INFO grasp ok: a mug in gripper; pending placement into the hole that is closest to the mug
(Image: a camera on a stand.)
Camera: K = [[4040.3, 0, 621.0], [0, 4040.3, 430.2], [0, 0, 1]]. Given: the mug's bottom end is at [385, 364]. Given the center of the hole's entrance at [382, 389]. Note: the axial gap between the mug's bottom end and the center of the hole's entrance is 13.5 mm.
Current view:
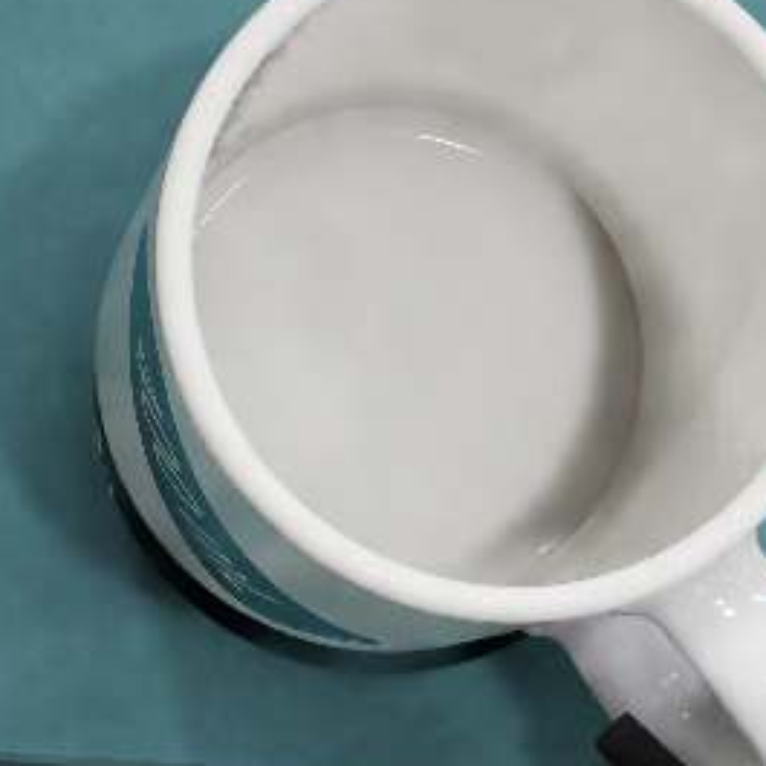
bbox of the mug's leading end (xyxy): [95, 81, 666, 651]
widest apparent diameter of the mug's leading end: 577 px
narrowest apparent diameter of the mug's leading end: 562 px
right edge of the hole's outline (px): [669, 392]
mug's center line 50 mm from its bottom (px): [441, 322]
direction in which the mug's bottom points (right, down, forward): [-0.21, 0.10, 0.97]
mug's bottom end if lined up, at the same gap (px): [382, 370]
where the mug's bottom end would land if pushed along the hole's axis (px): [385, 383]
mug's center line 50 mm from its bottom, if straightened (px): [384, 285]
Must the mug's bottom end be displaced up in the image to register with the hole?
no
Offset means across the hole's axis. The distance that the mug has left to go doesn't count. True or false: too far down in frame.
False
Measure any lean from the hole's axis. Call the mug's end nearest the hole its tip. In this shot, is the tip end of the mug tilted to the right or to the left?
It's tilted to the left.
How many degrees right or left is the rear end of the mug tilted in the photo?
8.9° right.
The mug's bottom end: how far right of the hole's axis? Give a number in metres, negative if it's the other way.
0.000
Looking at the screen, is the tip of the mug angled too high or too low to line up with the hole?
Too high
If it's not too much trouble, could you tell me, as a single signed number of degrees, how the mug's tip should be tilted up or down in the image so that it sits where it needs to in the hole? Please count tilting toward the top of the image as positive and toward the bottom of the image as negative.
-5.6°
